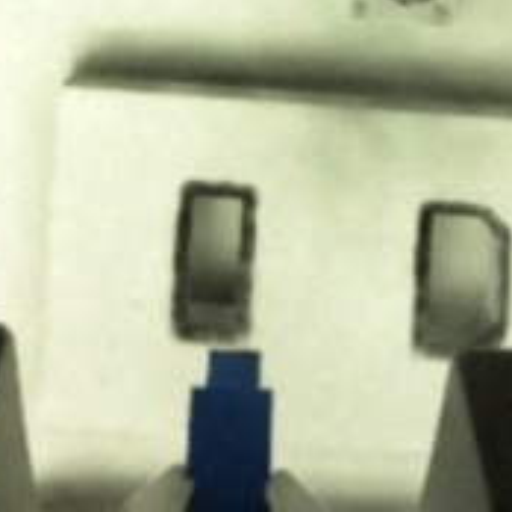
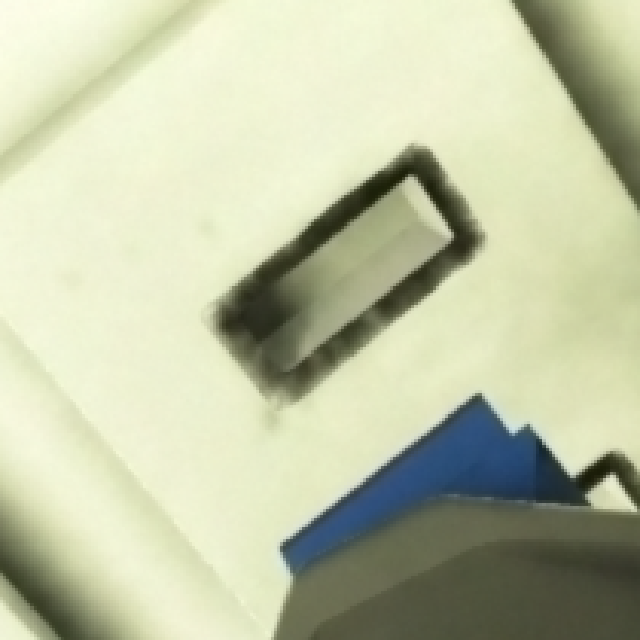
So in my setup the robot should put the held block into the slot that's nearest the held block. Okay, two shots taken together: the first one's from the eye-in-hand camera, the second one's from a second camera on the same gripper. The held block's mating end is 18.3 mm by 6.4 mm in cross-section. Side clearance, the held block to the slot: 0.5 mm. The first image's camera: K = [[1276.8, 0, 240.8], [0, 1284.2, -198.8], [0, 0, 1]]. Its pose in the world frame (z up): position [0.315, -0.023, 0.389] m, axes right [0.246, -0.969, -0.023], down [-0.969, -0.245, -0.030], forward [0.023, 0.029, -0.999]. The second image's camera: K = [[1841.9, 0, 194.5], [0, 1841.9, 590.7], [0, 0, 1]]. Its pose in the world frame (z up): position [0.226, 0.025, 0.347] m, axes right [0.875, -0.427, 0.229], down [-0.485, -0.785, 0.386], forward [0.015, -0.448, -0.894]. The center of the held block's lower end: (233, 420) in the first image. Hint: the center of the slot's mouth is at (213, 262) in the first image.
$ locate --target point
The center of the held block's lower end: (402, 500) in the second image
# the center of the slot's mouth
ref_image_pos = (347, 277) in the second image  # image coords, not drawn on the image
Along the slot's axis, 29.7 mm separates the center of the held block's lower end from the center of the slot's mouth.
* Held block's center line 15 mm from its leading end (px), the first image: (229, 496)
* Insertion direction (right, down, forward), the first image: [0.02, 0.03, 1.00]
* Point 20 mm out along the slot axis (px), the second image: (427, 338)
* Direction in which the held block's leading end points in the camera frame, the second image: [-0.14, -0.46, 0.88]
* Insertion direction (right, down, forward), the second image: [-0.23, -0.39, 0.89]
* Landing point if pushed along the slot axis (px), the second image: (290, 384)
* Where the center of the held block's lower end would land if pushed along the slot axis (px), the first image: (239, 329)

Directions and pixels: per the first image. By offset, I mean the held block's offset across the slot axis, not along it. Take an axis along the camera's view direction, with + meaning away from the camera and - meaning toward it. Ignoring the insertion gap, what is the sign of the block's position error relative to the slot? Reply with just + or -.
+

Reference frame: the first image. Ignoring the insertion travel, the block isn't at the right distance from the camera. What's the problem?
It's too far from the camera.

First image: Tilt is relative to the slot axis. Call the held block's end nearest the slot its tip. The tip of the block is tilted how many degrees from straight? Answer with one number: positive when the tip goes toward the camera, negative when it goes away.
+7°

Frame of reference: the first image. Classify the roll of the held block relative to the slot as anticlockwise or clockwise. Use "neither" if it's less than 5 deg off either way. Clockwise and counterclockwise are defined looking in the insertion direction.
neither

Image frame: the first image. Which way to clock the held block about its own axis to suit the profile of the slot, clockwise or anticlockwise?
Clockwise

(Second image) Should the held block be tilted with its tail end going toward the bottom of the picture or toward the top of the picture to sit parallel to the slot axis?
Up

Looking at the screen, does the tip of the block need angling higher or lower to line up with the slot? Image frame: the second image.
Lower
